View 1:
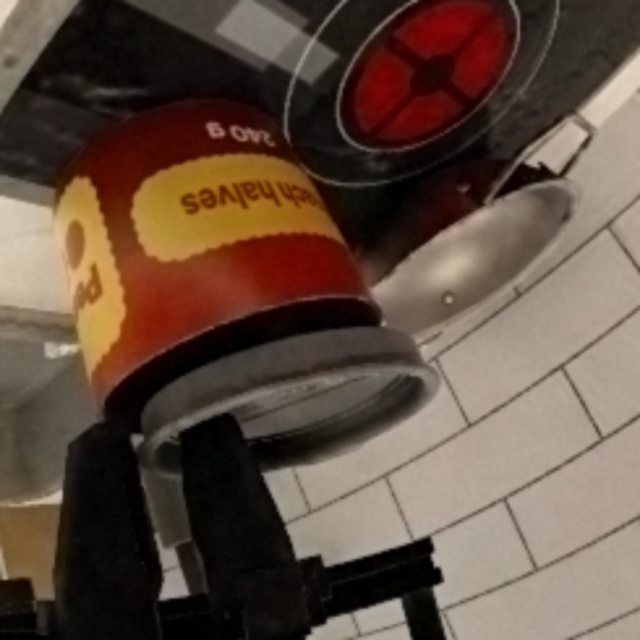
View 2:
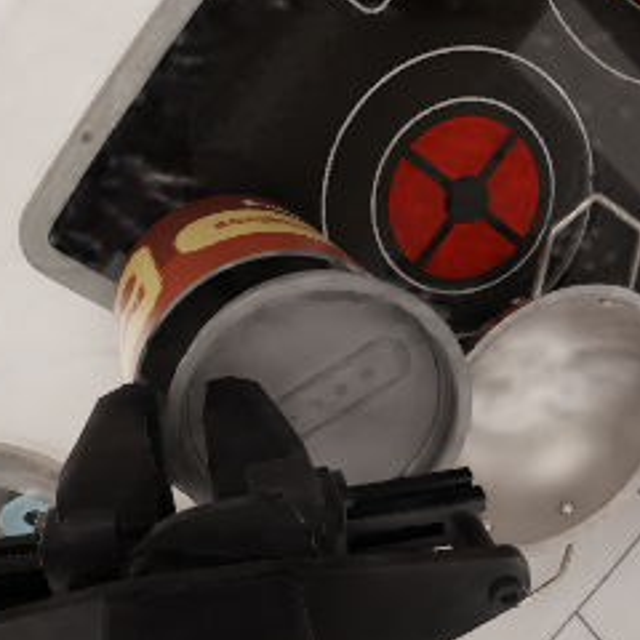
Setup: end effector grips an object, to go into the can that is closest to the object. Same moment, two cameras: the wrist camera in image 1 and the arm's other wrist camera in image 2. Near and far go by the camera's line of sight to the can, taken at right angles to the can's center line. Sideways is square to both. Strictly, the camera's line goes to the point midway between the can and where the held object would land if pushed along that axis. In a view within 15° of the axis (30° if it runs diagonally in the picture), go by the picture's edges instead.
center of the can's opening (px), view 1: (245, 377)
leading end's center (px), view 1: (282, 392)
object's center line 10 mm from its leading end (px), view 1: (293, 434)
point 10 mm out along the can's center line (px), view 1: (261, 418)
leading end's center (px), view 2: (315, 402)
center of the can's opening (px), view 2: (278, 390)
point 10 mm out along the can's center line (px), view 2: (290, 411)
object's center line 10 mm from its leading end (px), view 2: (323, 424)
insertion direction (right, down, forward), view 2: [-0.29, -0.45, 0.84]
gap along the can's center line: 5 mm
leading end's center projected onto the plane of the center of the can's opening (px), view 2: (307, 391)
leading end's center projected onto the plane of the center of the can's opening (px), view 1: (273, 370)
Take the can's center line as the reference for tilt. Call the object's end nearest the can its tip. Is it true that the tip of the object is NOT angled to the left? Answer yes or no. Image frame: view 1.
yes
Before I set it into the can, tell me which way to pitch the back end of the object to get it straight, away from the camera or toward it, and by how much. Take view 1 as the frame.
Away from the camera by 2°
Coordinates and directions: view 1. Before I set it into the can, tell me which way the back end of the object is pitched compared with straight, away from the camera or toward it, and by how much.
Toward the camera by 2°
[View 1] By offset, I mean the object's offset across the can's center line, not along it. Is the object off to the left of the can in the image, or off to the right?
It's off to the right.
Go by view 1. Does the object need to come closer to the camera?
Yes.
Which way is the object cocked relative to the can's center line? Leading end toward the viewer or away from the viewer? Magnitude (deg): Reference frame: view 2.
away, 4°
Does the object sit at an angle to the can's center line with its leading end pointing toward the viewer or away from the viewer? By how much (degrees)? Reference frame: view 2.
away, 4°
